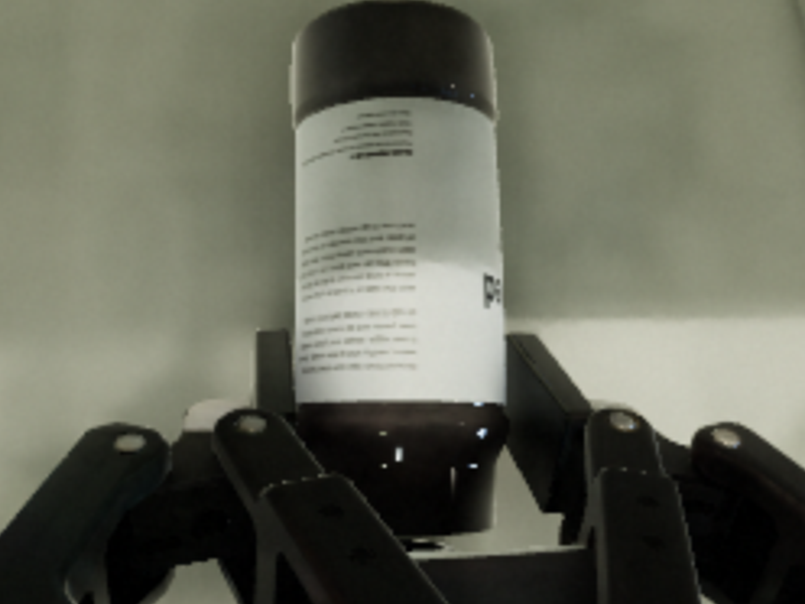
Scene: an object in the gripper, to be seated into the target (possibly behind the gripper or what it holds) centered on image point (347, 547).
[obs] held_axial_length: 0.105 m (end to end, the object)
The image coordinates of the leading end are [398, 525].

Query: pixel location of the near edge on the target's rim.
[343, 559]
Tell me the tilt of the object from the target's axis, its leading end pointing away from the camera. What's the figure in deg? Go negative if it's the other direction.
1
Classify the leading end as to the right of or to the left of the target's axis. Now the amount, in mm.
10.4 mm right
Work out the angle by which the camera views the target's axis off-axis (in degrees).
84
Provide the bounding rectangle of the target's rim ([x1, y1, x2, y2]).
[251, 537, 444, 559]
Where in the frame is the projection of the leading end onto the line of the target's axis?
[347, 524]
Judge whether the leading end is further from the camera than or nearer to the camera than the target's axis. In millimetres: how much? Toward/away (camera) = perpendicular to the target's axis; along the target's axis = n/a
Can't tell exactly from this view: probably between 11.0 mm nearer and 14.0 mm further. A closer look or another angle would help.
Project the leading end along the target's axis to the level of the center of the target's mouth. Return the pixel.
[397, 548]
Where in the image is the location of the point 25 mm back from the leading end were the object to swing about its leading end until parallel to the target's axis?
[398, 402]
